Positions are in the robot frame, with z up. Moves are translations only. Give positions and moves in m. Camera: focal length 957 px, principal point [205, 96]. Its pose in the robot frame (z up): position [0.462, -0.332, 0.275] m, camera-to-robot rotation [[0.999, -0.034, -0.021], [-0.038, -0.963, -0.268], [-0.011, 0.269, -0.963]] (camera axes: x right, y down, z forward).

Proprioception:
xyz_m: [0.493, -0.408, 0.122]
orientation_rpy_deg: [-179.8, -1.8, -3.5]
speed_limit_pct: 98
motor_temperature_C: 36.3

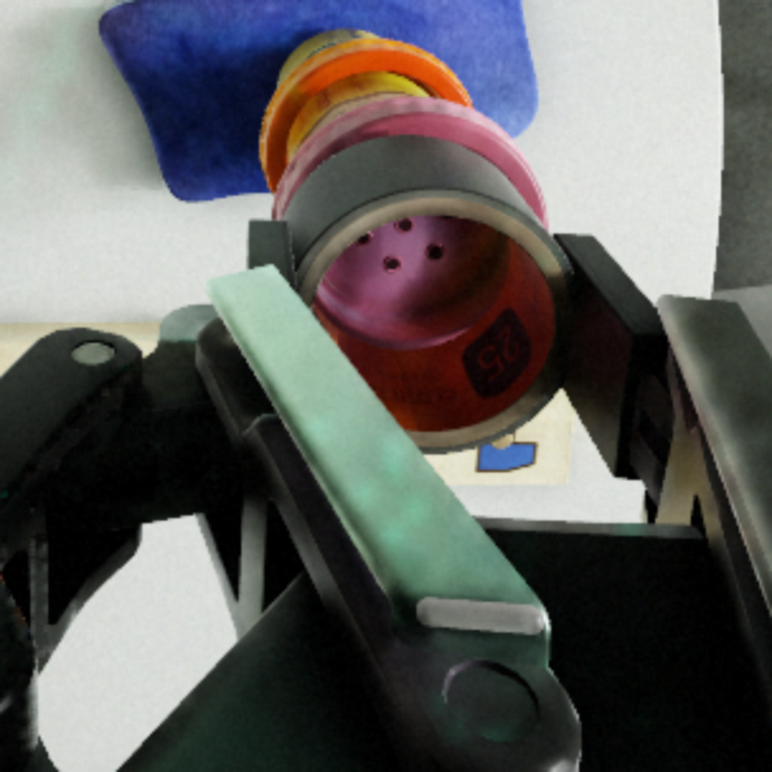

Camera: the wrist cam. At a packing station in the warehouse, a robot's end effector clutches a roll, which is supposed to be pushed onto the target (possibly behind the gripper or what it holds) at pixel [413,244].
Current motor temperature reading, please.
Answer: 36.3 C
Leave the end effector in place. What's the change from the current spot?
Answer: [0.000, 0.000, 0.000]
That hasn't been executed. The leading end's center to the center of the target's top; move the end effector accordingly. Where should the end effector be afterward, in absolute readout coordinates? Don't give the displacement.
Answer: [0.495, -0.407, 0.119]
